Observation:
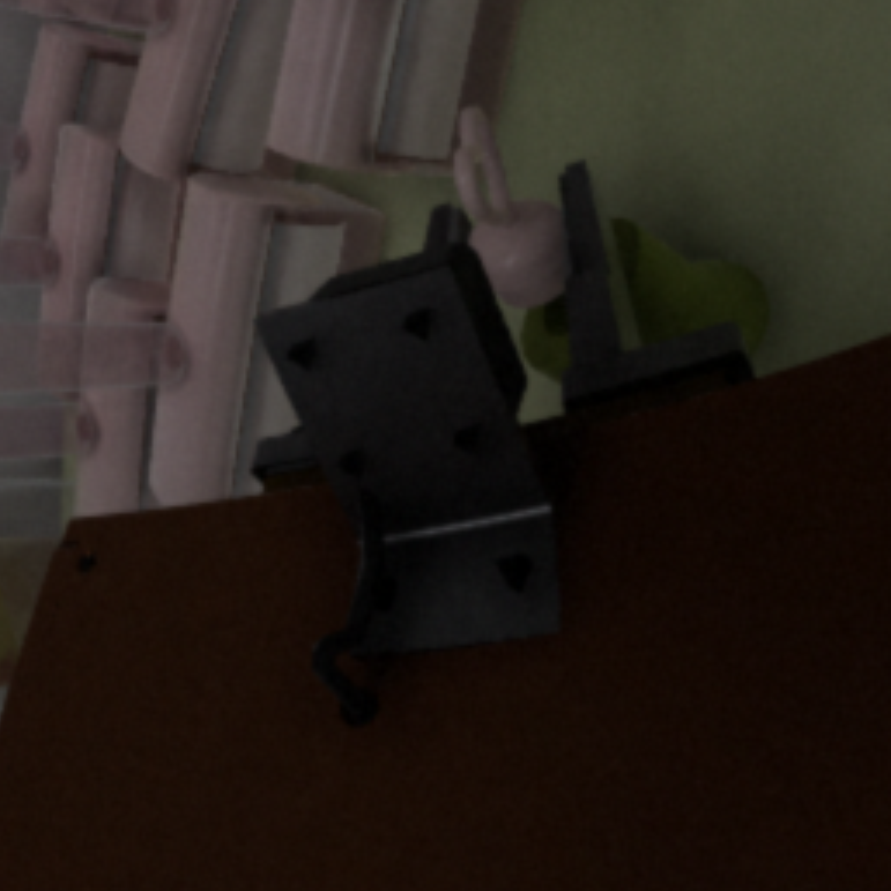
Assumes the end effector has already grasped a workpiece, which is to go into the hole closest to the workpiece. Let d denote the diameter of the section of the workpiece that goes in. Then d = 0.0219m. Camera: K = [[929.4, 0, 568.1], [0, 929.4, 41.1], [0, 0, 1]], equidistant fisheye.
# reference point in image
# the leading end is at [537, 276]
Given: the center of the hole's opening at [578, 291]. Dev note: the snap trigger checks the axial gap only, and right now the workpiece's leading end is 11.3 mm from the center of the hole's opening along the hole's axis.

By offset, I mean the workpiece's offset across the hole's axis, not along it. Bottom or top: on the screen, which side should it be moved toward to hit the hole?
top
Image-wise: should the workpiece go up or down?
Up
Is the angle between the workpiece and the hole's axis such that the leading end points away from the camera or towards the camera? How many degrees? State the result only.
Away, 17°
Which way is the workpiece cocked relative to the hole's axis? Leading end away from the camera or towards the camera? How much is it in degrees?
Away, 17°
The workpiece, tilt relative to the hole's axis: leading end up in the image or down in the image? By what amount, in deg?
Down, 22°
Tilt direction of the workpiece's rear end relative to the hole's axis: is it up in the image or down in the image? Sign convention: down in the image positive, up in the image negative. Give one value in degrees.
-22
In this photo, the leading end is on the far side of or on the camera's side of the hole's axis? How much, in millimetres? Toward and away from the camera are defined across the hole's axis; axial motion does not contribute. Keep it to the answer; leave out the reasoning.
Camera's side, 2 mm
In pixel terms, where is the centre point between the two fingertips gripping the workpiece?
[520, 214]
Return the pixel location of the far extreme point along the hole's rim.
[559, 279]
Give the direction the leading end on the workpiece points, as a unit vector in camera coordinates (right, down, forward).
[0.35, 0.83, 0.43]
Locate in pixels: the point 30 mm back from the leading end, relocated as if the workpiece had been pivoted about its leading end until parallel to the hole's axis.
[425, 200]
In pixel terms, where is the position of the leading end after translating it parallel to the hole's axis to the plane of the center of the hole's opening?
[575, 302]
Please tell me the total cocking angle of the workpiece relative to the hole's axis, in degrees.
28°
